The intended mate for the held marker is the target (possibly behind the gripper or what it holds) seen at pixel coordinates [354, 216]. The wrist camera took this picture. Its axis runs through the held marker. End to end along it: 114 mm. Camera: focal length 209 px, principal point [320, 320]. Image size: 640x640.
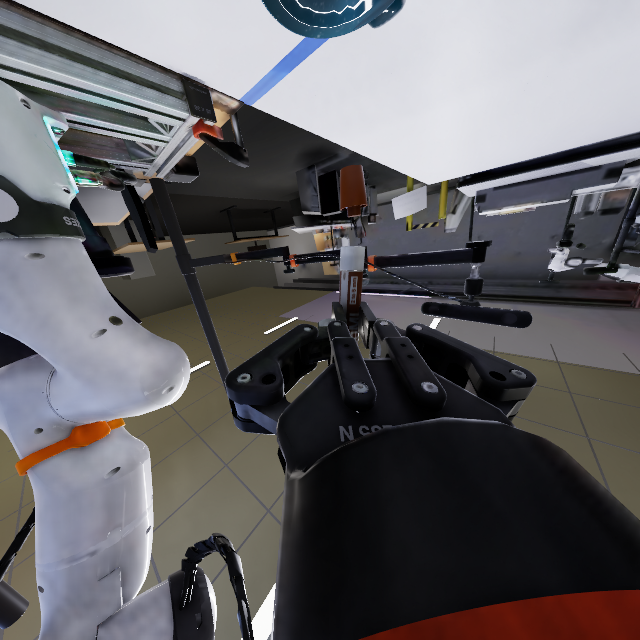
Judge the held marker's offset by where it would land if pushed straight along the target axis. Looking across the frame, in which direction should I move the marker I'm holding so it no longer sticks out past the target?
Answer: To the right.
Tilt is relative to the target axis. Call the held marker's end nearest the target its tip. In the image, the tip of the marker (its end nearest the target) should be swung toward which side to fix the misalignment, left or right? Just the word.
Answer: left
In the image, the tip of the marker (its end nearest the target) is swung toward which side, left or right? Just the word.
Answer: right
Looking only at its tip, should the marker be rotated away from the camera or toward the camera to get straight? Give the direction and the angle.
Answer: Toward the camera, 4°
